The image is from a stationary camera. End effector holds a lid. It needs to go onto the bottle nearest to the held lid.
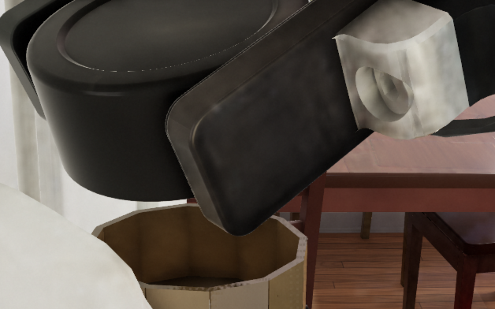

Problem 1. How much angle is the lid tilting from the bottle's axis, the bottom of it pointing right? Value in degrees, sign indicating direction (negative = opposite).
12
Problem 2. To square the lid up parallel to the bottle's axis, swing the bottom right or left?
left
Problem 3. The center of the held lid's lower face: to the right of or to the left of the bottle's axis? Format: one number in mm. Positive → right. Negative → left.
0
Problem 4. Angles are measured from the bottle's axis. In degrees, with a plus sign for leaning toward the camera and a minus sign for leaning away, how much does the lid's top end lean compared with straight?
+13°
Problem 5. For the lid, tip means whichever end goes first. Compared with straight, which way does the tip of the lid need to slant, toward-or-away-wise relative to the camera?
Toward the camera
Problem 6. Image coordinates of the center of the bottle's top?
(197, 241)
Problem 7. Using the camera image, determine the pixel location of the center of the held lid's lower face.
(194, 125)
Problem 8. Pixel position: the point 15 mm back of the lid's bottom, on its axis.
(173, 40)
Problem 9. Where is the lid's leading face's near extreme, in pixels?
(202, 197)
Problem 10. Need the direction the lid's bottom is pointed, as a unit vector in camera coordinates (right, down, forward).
[0.12, 0.77, 0.62]
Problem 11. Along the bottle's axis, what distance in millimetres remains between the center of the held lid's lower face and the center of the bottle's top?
21 mm
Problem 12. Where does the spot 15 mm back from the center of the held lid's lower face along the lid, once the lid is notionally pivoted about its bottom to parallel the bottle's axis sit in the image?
(193, 32)
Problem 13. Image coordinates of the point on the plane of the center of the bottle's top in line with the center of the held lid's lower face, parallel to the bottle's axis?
(196, 240)
